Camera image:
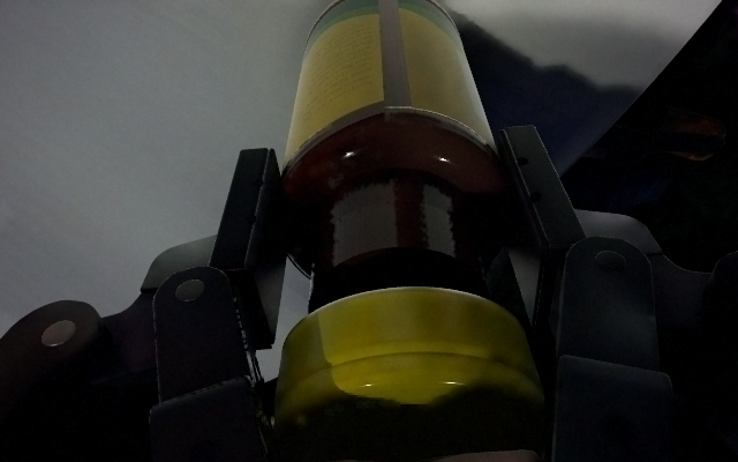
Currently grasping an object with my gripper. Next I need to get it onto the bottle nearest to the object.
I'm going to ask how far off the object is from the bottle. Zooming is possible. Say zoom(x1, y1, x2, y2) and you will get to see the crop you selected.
zoom(200, 42, 620, 462)
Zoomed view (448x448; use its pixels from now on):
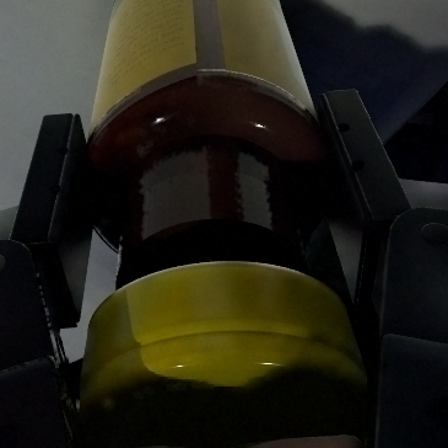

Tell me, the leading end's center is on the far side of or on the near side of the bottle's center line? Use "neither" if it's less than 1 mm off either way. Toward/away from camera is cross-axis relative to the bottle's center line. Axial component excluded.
neither

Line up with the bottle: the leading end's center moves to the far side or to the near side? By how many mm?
Far side, 1 mm

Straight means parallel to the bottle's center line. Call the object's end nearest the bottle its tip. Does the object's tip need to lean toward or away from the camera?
It needs to lean away from the camera.

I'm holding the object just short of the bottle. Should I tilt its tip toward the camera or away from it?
Away from the camera.
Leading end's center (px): (217,337)
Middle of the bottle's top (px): (212,290)
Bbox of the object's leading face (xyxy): [87, 261, 347, 392]
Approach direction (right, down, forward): [-0.01, -0.66, 0.75]
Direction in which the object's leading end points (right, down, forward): [-0.03, -0.75, 0.67]
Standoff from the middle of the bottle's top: 10 mm
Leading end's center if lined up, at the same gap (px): (215,340)
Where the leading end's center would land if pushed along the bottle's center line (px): (214,287)
